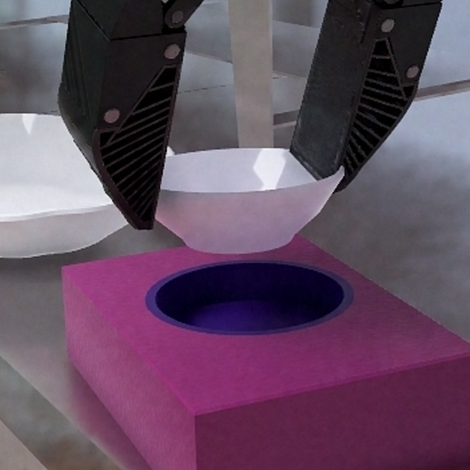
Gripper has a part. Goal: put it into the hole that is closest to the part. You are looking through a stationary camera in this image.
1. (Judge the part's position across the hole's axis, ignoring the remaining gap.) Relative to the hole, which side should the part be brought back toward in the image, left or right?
Right
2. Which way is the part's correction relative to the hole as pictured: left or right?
Right
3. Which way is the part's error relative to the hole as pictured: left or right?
Left
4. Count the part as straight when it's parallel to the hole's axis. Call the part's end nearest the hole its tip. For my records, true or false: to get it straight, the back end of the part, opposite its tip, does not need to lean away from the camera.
True
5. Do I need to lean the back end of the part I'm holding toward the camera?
Yes.
